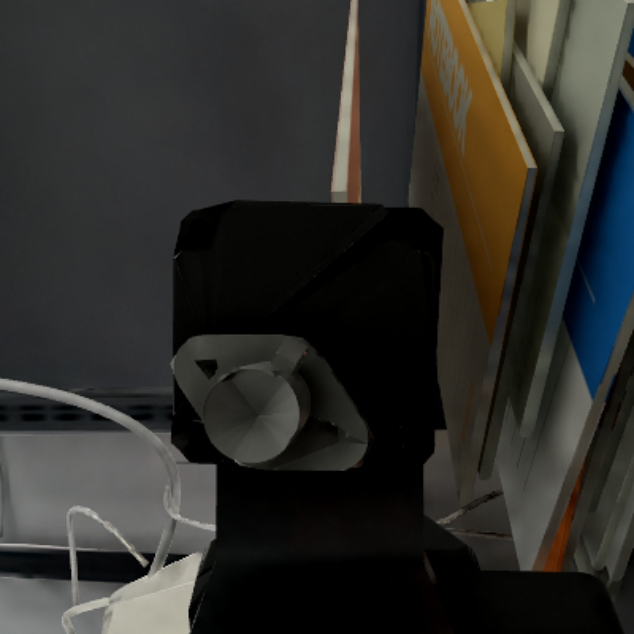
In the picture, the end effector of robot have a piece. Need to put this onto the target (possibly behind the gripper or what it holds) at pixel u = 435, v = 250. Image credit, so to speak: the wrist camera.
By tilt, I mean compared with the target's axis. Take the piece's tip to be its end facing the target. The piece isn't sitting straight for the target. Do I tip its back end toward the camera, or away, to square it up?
Toward
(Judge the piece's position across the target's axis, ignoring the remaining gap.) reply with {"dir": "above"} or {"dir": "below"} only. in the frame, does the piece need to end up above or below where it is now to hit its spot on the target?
{"dir": "above"}
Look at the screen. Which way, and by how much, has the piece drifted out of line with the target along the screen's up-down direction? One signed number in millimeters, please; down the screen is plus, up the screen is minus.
+13.2 mm
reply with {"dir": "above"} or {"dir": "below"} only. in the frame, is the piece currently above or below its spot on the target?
{"dir": "below"}
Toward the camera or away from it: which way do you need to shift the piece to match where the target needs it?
Away
